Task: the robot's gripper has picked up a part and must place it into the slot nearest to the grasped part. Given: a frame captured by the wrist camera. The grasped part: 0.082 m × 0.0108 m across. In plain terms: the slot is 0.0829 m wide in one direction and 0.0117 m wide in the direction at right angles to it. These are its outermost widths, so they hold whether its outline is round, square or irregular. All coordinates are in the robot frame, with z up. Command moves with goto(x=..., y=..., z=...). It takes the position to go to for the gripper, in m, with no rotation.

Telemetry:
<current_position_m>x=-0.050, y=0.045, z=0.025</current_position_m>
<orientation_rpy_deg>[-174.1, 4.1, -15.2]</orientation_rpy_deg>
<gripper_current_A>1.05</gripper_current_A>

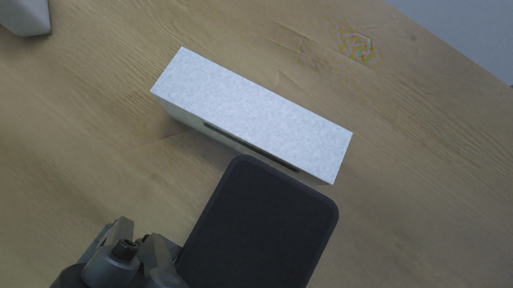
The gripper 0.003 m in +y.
goto(x=-0.050, y=0.048, z=0.025)
